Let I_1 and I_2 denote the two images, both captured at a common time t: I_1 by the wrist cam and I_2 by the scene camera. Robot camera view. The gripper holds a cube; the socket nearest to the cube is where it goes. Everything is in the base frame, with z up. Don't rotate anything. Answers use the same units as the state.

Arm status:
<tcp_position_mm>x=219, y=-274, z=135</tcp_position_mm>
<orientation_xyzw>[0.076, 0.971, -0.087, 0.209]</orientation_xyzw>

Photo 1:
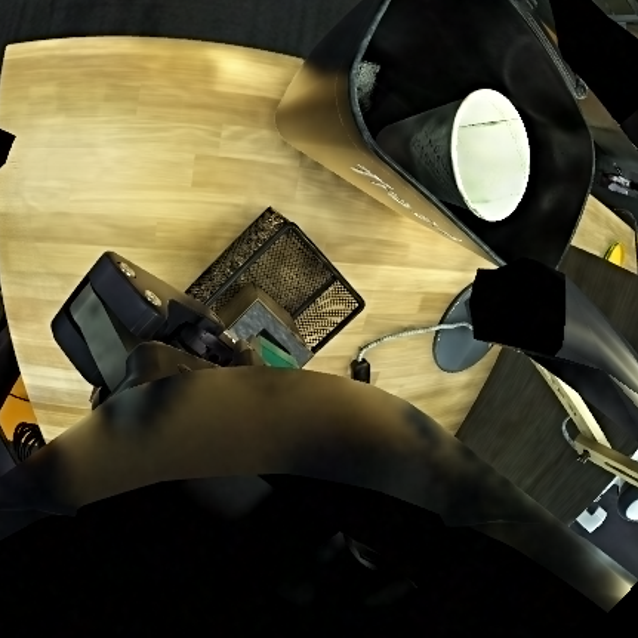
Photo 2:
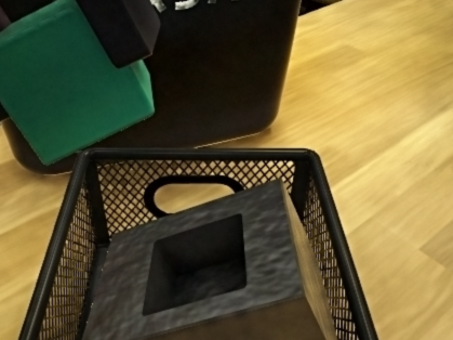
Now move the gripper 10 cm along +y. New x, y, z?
x=219, y=-174, z=135
